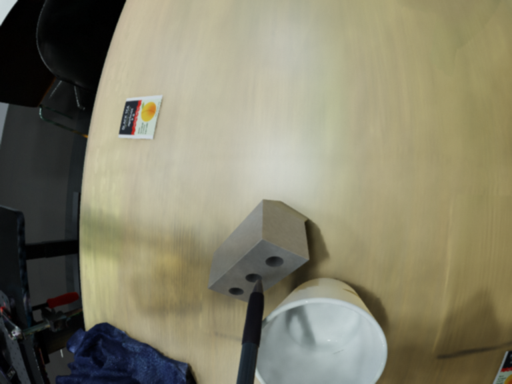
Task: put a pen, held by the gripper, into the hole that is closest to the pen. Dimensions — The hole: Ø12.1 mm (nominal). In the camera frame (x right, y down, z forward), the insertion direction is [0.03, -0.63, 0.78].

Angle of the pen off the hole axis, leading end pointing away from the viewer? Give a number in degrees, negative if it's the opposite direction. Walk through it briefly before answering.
If it were straight, the pen would be seen about 58° from end-on
It's seen about 50° from end-on
Its tail end leans 58 - 50 = 8° toward the viewer, so its leading end points away from the viewer
=> 8
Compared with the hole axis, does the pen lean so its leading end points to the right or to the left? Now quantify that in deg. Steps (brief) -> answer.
Leading end at [259, 281]
50 mm back along its center line: [250, 341]
If it were straight, that would be at [257, 346]
The difference has a component of 6.5 px to the left
At about 1.63 px/mm, that's 6.5 / 1.63 = 4.0 mm
Its tail end leans asin(4.0 / 50) = 5° that way, so its leading end points to the right
=> 5 degrees right
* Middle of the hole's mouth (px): [253, 278]
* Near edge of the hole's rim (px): [253, 273]
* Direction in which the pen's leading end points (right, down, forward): [0.11, -0.51, 0.86]
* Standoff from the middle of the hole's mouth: 1.3 mm
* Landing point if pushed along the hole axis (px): [259, 279]
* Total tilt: 9 degrees
